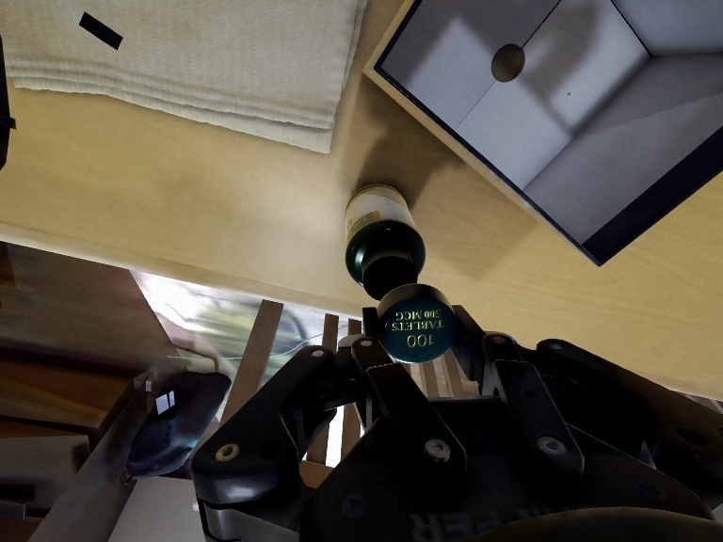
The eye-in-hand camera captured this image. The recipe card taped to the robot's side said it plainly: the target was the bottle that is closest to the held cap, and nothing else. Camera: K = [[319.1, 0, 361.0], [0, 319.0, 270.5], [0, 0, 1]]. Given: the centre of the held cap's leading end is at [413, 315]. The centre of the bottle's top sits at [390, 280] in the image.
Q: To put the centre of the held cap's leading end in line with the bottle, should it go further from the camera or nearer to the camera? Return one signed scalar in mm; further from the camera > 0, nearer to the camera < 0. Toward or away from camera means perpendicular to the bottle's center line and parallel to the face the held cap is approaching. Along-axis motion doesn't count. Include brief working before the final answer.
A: Leading end at [413, 315], bottle at [390, 280]
Gap along the axis ≈ 20.4 mm
Pushed straight on, it lands at [406, 292]
Its miss has a component of 16.0 px further from the camera
Scale that way ≈ 1.44 px/mm
Offset = 16.0 / 1.44 = 11.1 mm
So: -11.1
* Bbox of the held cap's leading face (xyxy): [375, 282, 451, 344]
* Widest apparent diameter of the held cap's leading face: 76 px
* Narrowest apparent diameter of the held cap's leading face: 61 px
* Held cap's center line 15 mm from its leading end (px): [417, 333]
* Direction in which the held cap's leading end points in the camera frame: [0.00, -0.46, 0.89]
